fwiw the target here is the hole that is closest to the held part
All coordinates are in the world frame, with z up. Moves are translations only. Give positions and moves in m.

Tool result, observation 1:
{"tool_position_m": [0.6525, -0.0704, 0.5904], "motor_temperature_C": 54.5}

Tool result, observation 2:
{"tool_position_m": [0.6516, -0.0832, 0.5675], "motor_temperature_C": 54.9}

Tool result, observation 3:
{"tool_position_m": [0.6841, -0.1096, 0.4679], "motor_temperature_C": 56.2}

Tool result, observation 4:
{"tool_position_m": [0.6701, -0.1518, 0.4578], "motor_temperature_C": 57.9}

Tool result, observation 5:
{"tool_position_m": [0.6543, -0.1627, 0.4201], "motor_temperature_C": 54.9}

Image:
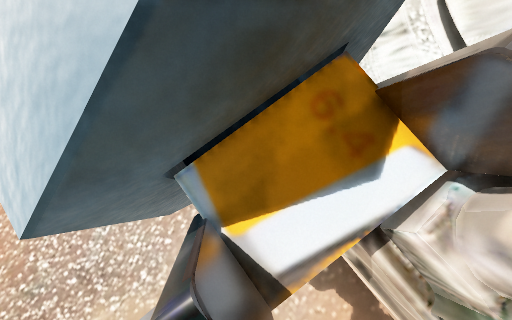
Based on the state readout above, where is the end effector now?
[0.6543, -0.1627, 0.4201]
